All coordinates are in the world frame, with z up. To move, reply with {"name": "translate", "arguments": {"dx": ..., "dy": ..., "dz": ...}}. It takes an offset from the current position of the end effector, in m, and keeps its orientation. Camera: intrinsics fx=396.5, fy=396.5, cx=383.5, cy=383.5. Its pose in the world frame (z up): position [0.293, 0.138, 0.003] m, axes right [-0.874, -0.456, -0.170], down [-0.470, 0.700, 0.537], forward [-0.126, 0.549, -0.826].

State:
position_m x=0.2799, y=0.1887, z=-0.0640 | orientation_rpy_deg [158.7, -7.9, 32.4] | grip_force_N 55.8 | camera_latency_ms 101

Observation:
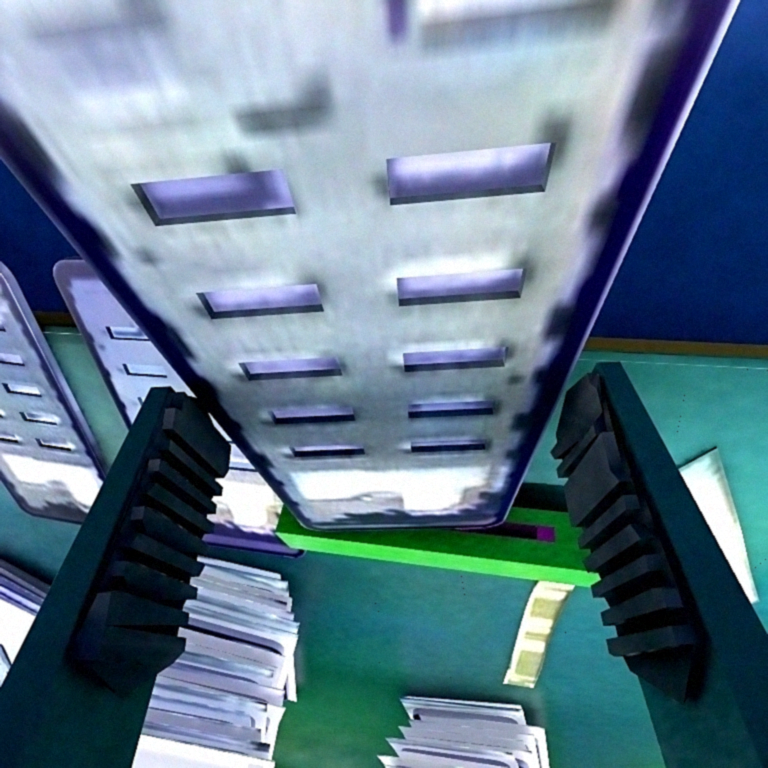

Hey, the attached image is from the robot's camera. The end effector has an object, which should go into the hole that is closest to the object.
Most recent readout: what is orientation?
[158.7, -7.9, 32.4]
